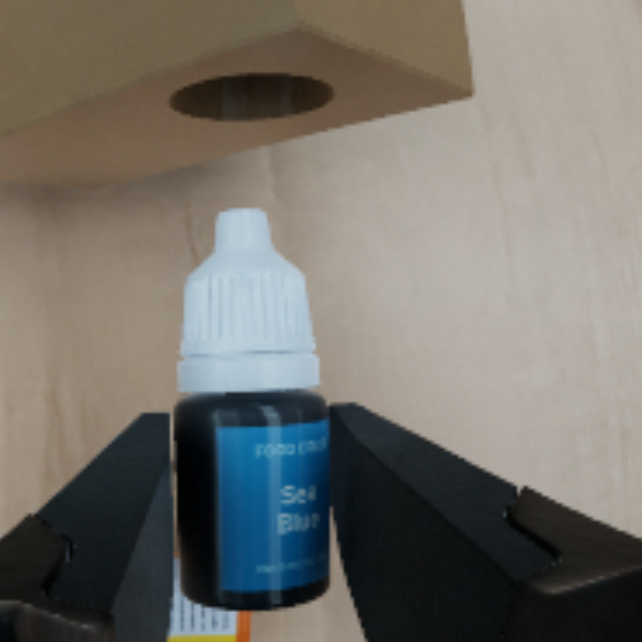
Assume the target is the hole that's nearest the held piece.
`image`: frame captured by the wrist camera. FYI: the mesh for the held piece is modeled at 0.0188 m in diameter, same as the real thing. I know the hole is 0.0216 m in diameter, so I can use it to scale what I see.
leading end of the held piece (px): [241, 211]
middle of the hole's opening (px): [251, 99]
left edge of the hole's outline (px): [168, 104]
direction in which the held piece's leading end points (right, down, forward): [-0.04, -1.00, 0.02]
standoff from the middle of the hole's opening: 15.2 mm
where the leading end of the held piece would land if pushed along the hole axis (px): [234, 92]
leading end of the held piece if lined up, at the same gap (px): [259, 214]
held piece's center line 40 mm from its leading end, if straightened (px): [254, 537]
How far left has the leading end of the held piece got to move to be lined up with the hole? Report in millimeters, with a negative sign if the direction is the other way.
-2.2
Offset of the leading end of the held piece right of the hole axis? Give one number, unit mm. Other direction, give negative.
-2.2
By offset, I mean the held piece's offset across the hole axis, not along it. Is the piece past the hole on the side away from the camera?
No
